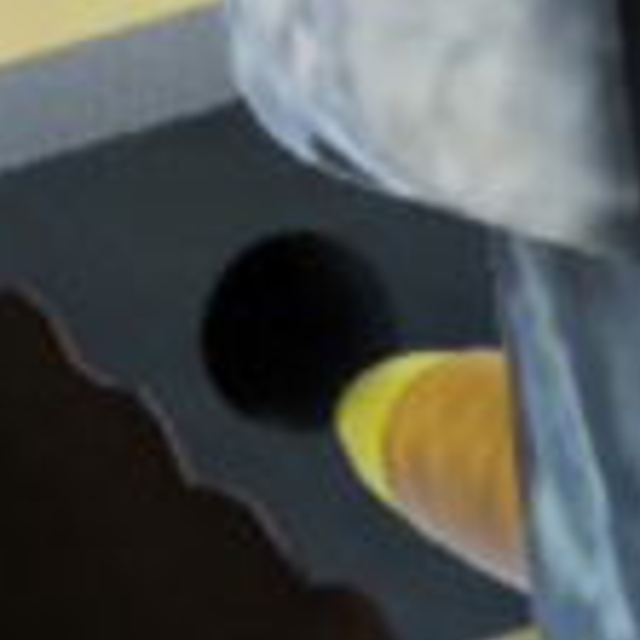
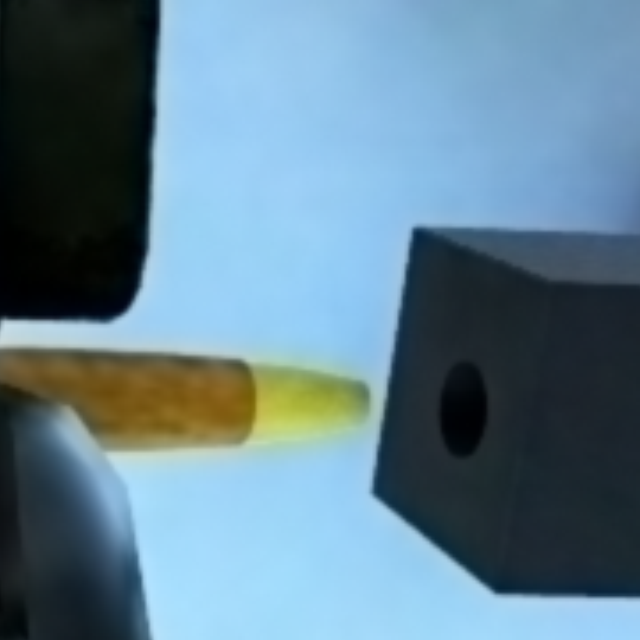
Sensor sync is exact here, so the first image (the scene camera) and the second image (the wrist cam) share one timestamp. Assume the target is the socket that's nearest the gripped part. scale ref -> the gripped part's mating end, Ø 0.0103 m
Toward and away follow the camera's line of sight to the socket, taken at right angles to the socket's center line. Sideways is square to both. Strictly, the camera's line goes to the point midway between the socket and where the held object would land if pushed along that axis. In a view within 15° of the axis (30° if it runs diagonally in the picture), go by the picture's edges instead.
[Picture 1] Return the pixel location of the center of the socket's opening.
x=300, y=333
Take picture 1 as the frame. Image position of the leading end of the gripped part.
x=380, y=416
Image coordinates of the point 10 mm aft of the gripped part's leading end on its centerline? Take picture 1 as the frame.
x=443, y=437
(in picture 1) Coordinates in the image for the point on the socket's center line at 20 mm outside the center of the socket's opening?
x=414, y=379
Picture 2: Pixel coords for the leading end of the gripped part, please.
x=365, y=403
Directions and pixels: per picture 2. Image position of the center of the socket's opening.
x=462, y=409
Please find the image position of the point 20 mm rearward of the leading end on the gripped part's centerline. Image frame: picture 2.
x=194, y=402
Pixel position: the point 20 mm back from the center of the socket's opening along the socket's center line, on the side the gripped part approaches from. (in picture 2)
x=289, y=404
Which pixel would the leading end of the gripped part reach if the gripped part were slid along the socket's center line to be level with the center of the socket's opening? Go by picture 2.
x=447, y=405
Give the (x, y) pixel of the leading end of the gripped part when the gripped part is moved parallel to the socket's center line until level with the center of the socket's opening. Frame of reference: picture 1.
x=326, y=393
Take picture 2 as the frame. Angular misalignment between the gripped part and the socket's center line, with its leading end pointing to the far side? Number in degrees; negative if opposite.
1
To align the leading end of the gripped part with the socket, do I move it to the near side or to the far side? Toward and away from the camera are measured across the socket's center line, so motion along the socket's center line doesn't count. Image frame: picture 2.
near side
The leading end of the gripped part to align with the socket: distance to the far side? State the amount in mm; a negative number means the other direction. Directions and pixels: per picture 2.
-3.7
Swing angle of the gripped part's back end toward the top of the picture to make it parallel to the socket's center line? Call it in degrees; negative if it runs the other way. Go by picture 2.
1
